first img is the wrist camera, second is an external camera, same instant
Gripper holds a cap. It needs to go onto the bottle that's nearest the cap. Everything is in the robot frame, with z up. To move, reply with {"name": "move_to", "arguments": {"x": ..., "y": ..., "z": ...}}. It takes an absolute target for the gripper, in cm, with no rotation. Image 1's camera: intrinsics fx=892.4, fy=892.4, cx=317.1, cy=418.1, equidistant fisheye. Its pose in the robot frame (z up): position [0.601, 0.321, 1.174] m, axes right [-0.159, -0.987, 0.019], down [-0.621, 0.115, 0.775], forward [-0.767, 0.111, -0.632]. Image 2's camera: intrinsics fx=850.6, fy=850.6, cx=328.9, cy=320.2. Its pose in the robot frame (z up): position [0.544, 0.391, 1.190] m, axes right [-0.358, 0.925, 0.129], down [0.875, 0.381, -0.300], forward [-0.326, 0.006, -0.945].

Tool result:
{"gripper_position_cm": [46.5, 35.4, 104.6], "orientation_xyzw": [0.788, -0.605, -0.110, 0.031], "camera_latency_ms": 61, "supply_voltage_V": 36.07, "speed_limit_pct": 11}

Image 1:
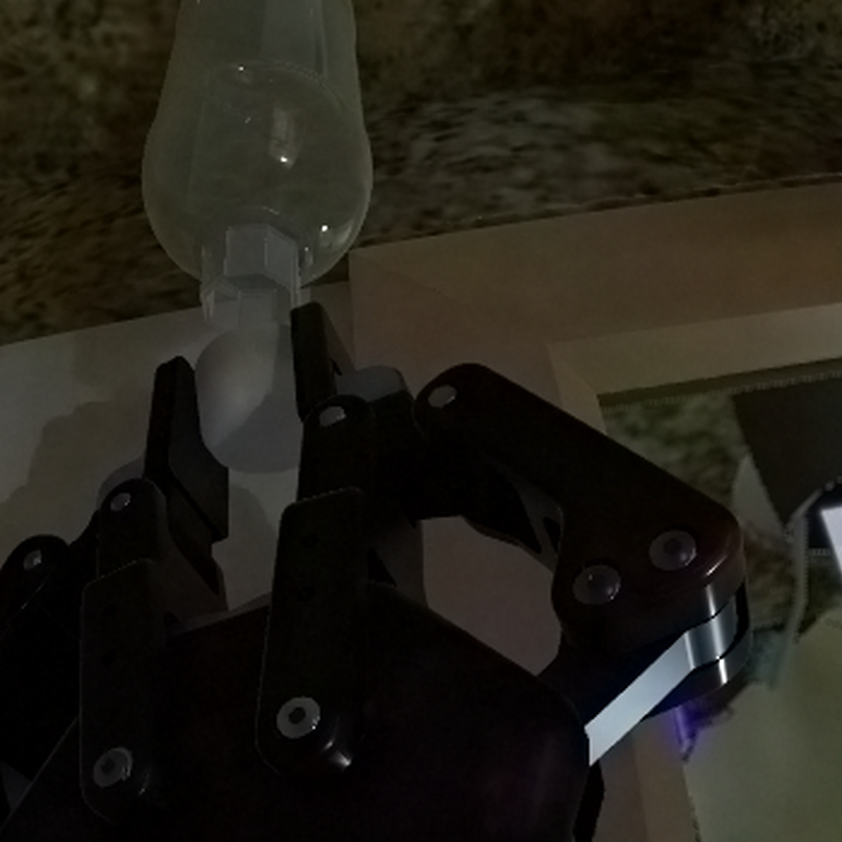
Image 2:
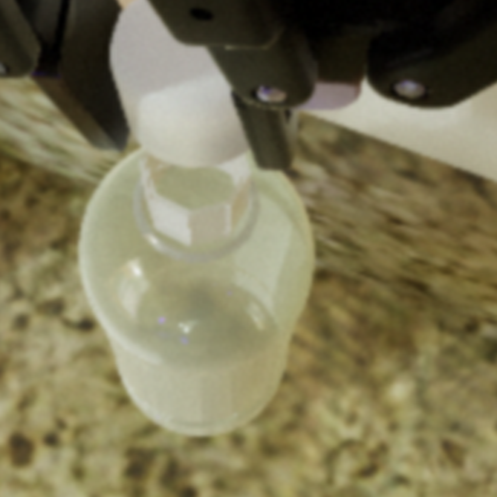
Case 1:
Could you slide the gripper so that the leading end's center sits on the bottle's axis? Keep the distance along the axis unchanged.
{"name": "move_to", "arguments": {"x": 47.1, "y": 35.5, "z": 104.6}}
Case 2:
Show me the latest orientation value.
[0.788, -0.605, -0.110, 0.031]
